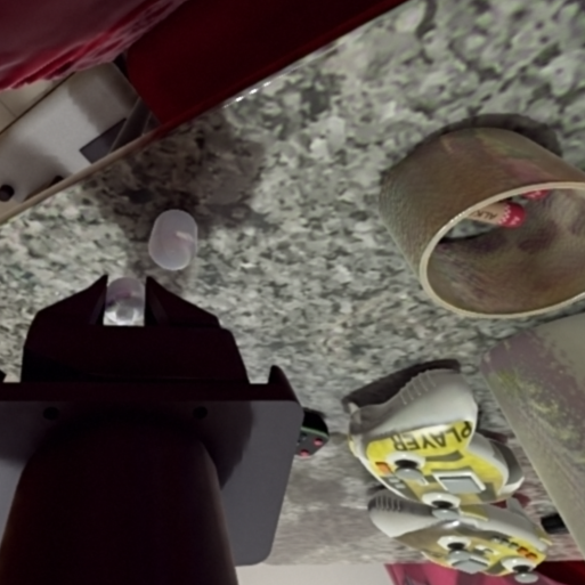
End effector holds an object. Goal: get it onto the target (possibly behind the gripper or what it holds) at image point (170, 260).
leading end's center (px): (125, 291)
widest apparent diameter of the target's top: 29 px
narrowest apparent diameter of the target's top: 20 px
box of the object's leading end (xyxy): [105, 276, 145, 305]
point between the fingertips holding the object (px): (126, 285)
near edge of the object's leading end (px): (128, 276)
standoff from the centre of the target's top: 14 mm
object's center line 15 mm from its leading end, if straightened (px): (119, 314)
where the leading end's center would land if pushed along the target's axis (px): (130, 272)

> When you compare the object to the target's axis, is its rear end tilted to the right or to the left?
right

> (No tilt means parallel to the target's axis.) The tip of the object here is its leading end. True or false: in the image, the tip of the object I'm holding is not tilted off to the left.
False

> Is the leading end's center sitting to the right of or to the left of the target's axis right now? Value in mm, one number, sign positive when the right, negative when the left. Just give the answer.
-22

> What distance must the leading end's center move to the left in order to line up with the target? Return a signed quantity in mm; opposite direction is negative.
-22

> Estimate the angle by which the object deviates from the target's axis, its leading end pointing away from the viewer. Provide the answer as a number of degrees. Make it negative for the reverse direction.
7

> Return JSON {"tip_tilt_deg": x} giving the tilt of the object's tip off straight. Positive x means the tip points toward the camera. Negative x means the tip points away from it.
{"tip_tilt_deg": -7}

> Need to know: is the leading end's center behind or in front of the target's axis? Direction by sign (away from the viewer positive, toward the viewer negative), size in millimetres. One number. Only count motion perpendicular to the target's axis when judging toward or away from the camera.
17

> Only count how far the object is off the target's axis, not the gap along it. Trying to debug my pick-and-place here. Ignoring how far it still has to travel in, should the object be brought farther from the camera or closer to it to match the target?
Closer
